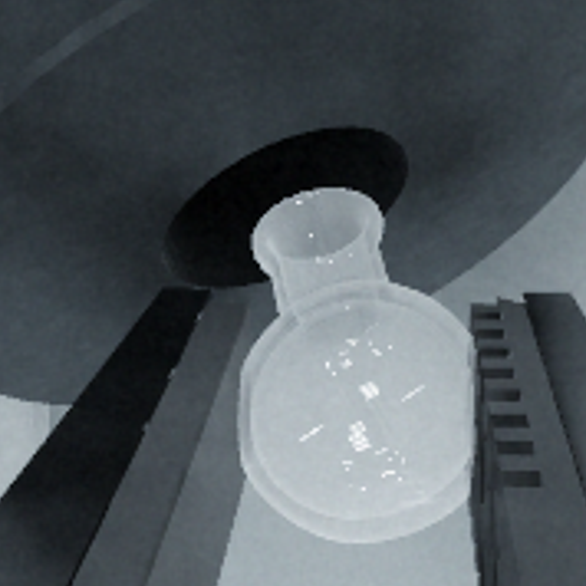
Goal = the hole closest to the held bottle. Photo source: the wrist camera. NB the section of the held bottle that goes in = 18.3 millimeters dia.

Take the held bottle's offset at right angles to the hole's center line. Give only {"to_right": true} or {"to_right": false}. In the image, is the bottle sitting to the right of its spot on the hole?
{"to_right": true}
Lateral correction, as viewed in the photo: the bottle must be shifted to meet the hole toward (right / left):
Left
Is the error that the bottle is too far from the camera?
No
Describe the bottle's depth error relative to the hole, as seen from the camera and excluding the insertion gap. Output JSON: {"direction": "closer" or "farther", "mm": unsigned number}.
{"direction": "closer", "mm": 1.6}
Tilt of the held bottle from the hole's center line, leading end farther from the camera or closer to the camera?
Farther
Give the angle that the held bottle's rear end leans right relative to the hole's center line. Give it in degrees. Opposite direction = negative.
-9
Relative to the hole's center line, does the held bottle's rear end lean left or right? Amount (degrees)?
Left, 9°
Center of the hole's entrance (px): (287, 213)
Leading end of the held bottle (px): (314, 225)
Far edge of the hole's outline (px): (312, 265)
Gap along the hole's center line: 0.0027 m
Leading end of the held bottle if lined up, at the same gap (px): (301, 242)
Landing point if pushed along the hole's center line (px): (301, 196)
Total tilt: 11°
